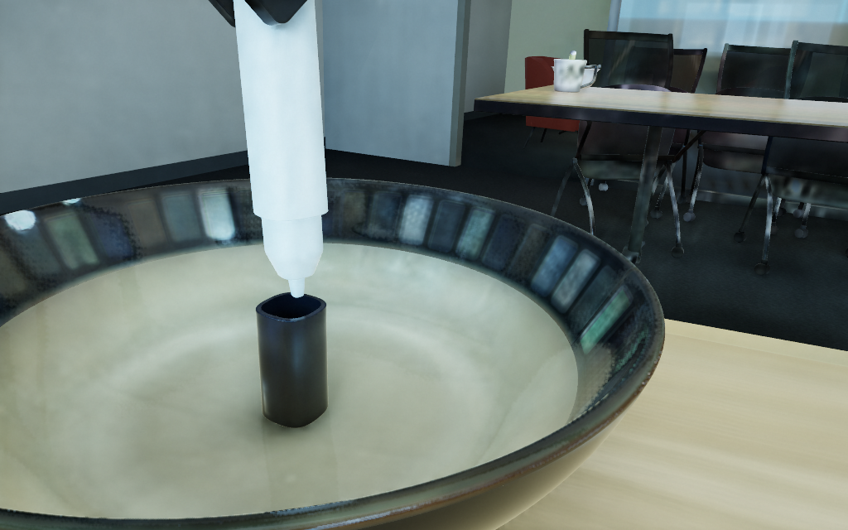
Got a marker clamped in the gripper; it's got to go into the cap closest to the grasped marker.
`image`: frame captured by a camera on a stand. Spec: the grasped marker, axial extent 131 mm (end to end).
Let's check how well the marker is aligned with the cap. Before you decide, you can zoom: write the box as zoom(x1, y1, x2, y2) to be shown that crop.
zoom(190, 150, 370, 330)
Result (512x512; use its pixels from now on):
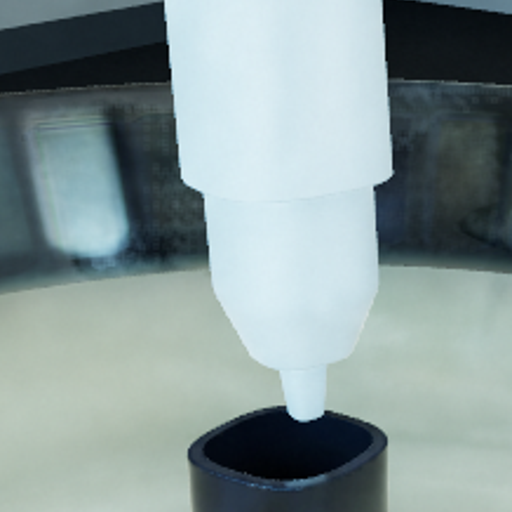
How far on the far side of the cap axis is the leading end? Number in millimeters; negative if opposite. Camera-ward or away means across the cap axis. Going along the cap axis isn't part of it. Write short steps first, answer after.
Leading end at (307, 419), cap at (288, 444)
Gap along the axis ≈ 2.4 mm
Pushed straight in, it lands at (307, 441)
Its miss has a component of 2.5 px away from the camera
Scale that way ≈ 4.1 px/mm
Offset = 2.5 / 4.1 = 0.6 mm
Answer: +0.6
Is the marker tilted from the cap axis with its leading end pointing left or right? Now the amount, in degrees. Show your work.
Leading end at (307, 419)
30 mm back along its center line: (284, 125)
If it were straight, that would be at (296, 126)
The difference has a component of 11.8 px left
At about 10.83 px/mm, that's 11.8 / 10.83 = 1.1 mm
Its back end leans asin(1.1 / 30) = 2° that way, so its leading end points right
Answer: 2° right
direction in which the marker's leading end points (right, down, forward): [0.00, 0.94, 0.33]
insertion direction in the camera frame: [-0.04, 0.94, 0.35]
